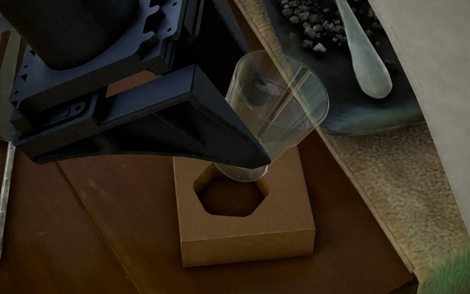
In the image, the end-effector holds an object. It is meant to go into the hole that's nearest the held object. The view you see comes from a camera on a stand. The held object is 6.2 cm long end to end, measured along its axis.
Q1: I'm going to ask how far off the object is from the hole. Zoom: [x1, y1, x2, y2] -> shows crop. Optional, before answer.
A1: [100, 40, 330, 270]
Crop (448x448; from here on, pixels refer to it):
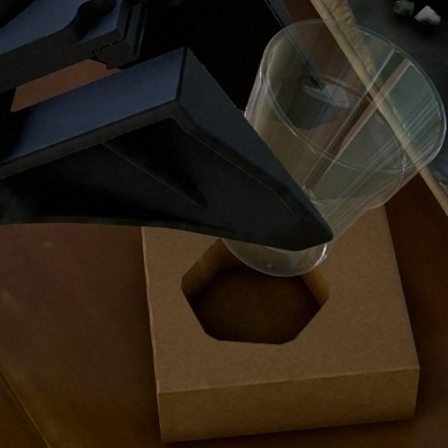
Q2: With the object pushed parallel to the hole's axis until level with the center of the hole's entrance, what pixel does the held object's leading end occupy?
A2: (268, 297)
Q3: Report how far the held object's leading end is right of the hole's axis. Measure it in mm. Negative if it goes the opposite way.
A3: 4
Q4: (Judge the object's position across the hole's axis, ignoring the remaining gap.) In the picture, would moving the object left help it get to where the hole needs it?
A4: Yes
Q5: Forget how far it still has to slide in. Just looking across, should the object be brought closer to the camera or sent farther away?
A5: farther away
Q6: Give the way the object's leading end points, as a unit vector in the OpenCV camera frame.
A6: [-0.37, 0.59, 0.72]
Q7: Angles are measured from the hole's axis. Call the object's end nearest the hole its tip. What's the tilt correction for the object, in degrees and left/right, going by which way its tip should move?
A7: 22° right
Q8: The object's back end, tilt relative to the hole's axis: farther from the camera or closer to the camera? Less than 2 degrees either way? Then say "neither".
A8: neither
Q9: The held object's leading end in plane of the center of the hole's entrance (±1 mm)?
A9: no
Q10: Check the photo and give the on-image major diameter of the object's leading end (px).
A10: 121
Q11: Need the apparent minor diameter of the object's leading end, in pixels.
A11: 88
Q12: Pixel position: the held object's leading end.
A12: (269, 228)
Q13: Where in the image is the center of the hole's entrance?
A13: (255, 287)
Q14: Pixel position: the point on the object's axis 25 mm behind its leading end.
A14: (302, 177)
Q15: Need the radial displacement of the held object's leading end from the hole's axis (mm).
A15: 6
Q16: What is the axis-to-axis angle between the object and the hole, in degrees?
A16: 22
